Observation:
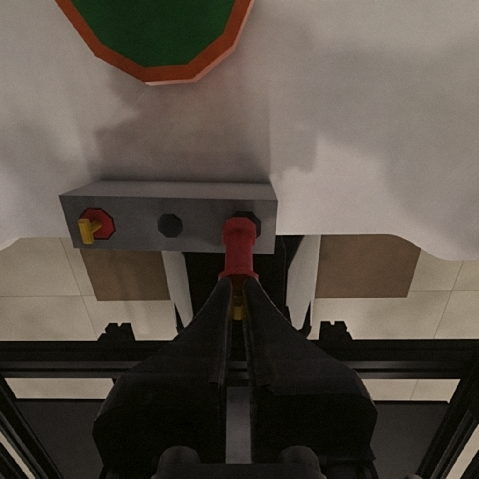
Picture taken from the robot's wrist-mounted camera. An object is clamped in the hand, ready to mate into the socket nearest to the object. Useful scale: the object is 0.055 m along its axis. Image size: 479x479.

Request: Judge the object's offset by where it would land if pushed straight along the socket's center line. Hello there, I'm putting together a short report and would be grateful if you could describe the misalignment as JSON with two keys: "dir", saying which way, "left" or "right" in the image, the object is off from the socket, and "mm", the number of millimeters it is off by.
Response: {"dir": "left", "mm": 2.6}

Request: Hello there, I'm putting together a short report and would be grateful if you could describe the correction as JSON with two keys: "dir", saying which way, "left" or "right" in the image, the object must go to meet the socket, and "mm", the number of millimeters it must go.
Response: {"dir": "right", "mm": 2.6}

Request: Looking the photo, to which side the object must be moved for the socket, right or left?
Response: Right

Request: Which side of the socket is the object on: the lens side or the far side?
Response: the lens side

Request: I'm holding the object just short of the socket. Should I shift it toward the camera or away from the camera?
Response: I should shift it away from the camera.

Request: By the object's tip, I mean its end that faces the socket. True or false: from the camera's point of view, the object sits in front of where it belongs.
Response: True

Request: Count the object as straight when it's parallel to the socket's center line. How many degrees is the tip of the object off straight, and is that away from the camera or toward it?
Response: 21.5°, toward the camera

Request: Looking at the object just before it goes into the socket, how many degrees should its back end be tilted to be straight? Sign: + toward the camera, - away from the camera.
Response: +21.5°

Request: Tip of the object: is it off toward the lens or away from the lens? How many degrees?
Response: Toward the lens, 21.5°

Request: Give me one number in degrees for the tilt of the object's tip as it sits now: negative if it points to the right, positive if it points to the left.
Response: +2.2°

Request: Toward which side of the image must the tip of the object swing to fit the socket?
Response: Right
